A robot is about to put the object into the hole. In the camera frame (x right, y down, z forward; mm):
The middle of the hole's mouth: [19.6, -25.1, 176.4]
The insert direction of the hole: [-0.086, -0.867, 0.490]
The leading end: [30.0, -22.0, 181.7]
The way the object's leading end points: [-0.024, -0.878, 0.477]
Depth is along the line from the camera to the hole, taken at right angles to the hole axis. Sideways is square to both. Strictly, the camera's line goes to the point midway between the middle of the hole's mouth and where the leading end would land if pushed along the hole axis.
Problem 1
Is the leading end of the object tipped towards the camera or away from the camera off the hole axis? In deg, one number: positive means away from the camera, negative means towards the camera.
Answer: 0
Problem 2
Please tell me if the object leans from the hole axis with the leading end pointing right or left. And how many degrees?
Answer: 4° right
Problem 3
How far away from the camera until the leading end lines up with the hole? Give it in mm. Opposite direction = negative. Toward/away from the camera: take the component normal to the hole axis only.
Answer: -8.3
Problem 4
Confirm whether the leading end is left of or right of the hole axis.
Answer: Right
